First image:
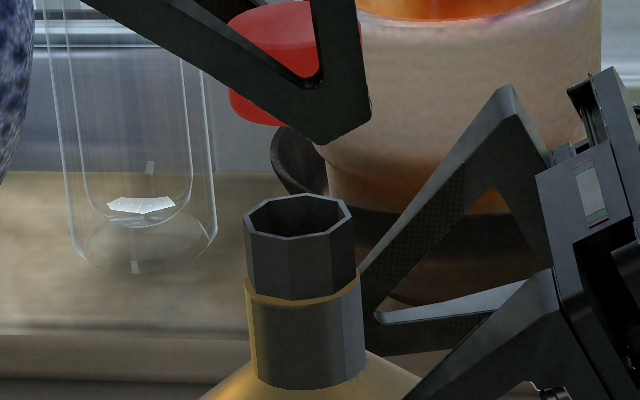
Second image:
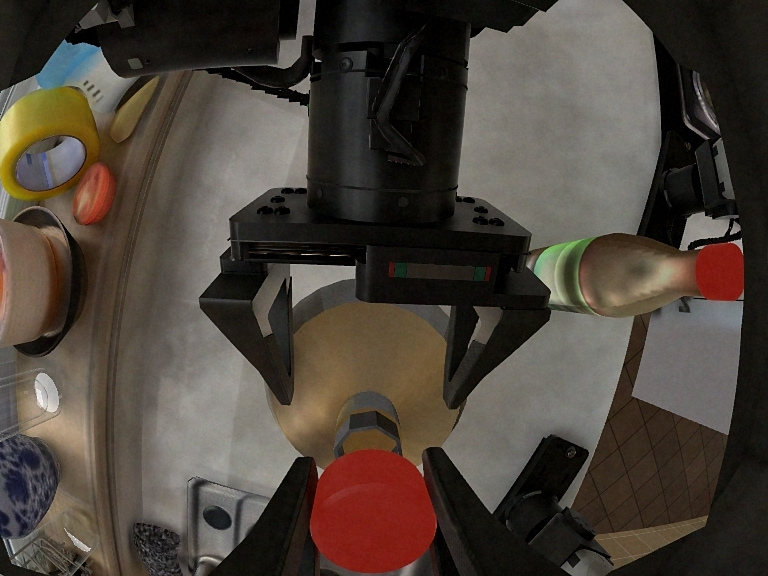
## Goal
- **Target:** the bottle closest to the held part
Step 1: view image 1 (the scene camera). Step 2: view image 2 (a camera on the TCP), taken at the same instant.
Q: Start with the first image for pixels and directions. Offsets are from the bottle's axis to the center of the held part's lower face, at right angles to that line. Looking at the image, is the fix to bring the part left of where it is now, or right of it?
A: The fix is to bring it left.
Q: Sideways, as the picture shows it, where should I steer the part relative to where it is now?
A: Further left
